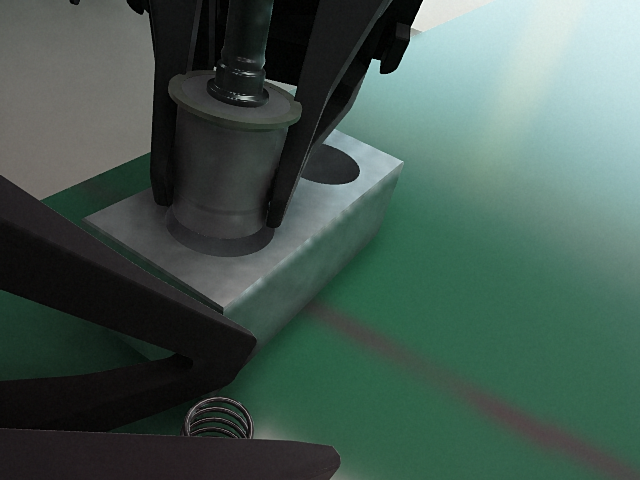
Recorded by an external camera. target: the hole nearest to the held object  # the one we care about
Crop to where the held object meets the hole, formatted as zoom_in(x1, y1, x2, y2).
zoom_in(30, 0, 400, 370)
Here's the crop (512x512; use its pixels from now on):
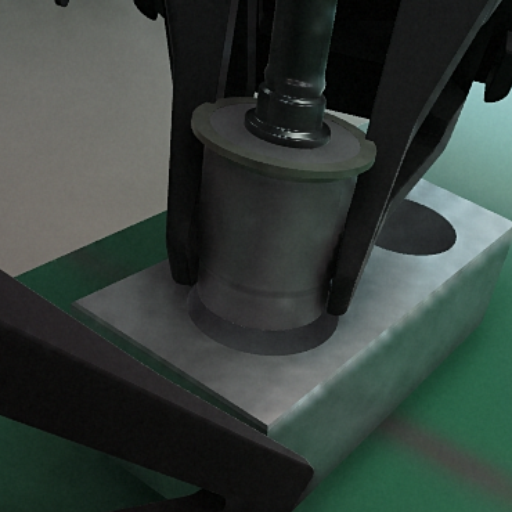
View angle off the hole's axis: 54°
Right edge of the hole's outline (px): (338, 317)
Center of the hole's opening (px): (264, 307)
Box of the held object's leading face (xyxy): [196, 260, 325, 331]

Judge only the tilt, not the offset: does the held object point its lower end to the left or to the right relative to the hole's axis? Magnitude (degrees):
Left, 1°

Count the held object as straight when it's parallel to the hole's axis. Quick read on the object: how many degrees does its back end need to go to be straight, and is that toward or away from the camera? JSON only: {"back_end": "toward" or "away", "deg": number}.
{"back_end": "toward", "deg": 2}

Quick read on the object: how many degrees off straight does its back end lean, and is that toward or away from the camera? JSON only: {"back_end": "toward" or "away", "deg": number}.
{"back_end": "away", "deg": 2}
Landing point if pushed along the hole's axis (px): (260, 306)
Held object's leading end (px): (262, 293)
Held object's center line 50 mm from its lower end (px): (303, 22)
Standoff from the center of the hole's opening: 3 mm
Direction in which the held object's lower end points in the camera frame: [-0.23, 0.80, 0.55]
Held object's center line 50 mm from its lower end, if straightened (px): (299, 24)
